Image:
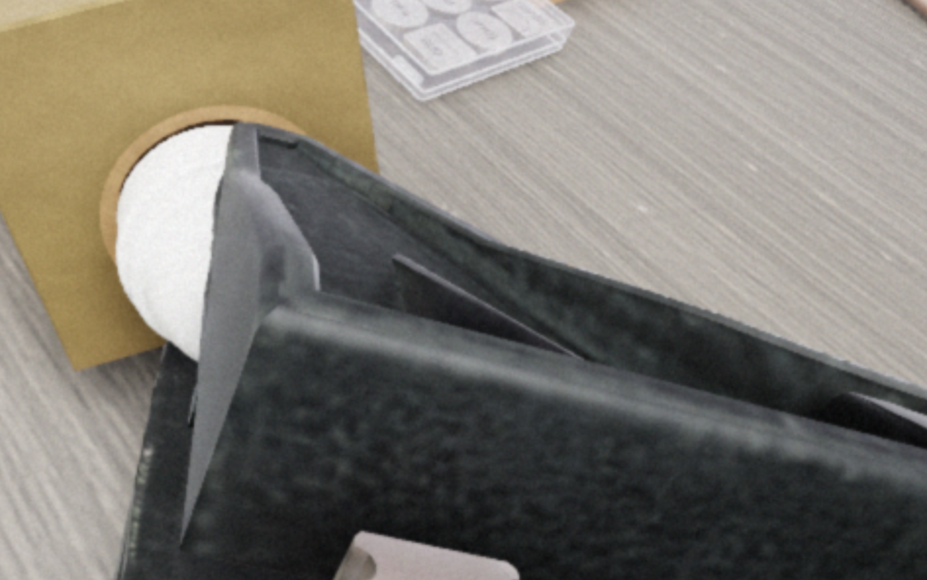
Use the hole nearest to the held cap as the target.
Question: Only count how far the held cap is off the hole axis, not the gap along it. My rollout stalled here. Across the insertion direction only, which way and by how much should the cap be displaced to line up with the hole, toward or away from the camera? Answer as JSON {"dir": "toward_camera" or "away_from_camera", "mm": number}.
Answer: {"dir": "away_from_camera", "mm": 2.6}
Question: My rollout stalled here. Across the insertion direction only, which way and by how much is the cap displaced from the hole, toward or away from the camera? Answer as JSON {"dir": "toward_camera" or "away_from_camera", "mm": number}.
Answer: {"dir": "toward_camera", "mm": 2.6}
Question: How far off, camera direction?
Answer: 2.6 mm too close to the camera.
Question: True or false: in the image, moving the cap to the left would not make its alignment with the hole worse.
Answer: False
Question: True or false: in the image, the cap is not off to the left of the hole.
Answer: False
